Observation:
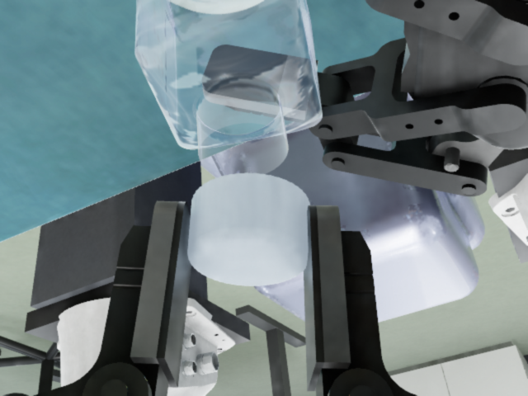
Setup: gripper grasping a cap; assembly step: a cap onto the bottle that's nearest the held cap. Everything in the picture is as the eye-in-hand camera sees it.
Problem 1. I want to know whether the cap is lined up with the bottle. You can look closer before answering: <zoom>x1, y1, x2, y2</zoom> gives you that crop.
<zoom>60, 0, 380, 320</zoom>
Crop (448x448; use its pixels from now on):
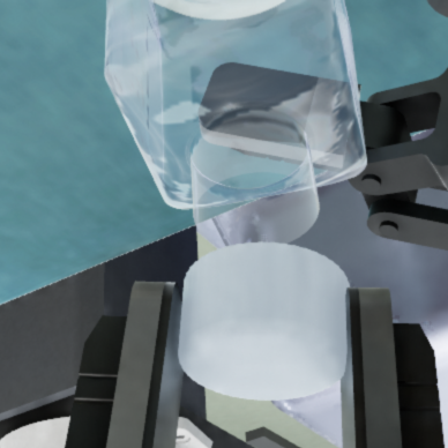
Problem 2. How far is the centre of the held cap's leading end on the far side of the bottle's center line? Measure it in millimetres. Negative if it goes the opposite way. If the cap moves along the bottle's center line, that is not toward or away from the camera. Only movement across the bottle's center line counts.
-0.3
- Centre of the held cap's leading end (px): (266, 287)
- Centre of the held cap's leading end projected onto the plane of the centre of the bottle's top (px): (251, 147)
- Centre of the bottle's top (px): (249, 148)
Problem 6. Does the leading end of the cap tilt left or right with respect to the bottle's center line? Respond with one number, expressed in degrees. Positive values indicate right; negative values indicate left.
7
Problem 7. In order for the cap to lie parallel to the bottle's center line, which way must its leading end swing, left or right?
Left
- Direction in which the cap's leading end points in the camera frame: [0.02, -0.85, 0.53]
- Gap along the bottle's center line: 33.8 mm
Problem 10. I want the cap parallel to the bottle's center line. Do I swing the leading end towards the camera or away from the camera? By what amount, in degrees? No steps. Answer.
Away, 1 deg
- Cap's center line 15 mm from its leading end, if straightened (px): (274, 362)
